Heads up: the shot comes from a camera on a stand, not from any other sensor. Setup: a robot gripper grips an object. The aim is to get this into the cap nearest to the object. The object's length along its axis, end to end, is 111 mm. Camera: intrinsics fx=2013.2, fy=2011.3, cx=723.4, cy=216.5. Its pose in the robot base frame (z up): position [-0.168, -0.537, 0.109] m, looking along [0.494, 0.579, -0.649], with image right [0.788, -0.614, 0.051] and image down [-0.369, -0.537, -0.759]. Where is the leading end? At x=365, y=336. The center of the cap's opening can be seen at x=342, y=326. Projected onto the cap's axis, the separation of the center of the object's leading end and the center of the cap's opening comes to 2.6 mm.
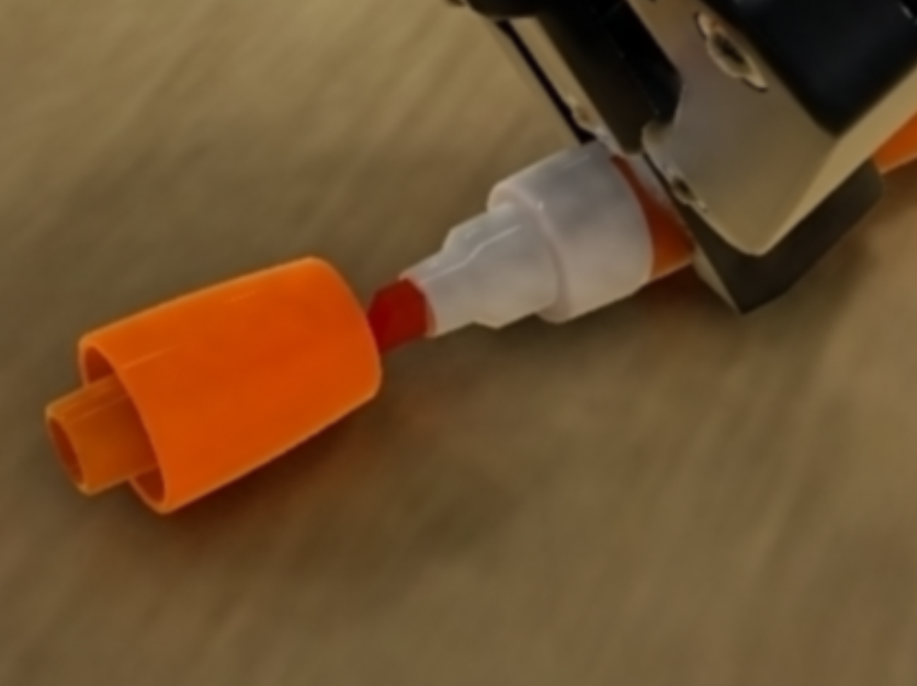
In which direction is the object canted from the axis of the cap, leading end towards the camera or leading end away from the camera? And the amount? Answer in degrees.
Away, 0.7 degrees
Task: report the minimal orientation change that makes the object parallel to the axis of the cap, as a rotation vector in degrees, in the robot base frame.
[0, 1, 0]
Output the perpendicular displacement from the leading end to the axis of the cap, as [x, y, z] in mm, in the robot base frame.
[0.0, -0.4, 3.0]
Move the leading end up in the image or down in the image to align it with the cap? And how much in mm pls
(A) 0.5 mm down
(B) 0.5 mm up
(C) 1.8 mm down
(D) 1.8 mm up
D
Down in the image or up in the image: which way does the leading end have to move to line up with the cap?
Up
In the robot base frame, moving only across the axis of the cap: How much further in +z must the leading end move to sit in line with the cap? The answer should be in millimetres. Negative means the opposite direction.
3.0
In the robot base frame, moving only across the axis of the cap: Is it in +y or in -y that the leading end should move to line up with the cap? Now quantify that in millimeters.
-y, 0.4 mm
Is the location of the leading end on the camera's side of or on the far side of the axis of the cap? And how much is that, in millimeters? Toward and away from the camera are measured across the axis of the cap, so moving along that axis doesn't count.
Far side, 2.5 mm
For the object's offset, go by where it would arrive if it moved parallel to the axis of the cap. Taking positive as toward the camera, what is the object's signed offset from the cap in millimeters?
-2.5 mm
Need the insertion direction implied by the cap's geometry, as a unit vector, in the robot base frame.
[-1.00, 0.00, 0.00]
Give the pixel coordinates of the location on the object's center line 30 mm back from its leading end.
x=611, y=221
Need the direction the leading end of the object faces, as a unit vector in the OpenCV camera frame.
[-0.79, 0.38, -0.48]
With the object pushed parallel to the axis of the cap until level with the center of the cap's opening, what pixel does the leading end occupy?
x=342, y=346
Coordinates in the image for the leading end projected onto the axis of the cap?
x=365, y=316
